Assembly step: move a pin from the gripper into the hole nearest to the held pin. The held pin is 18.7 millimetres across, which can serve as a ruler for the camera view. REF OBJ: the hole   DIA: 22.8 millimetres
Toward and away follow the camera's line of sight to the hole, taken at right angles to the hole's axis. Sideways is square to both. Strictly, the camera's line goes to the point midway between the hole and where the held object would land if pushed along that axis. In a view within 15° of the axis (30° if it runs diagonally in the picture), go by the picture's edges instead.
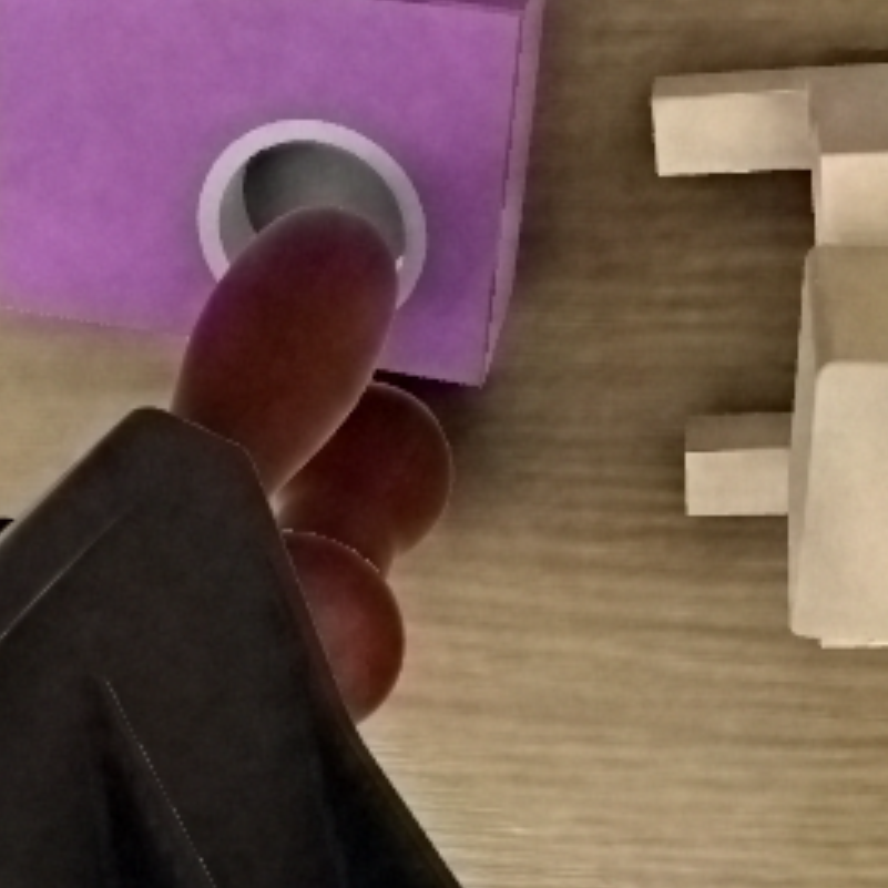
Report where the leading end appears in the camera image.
(328, 270)
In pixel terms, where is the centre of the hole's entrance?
(310, 231)
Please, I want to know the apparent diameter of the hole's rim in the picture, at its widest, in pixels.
192
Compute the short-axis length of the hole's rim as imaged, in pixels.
172
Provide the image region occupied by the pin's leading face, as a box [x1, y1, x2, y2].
[256, 201, 400, 337]
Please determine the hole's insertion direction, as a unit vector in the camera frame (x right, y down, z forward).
[0.32, -0.41, 0.86]
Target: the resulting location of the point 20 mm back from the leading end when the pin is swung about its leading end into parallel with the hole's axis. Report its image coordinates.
(285, 346)
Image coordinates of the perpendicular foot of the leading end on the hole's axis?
(293, 259)
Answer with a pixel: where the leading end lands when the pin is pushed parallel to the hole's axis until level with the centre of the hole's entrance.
(344, 242)
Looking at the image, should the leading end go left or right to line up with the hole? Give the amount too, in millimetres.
4.0 mm left
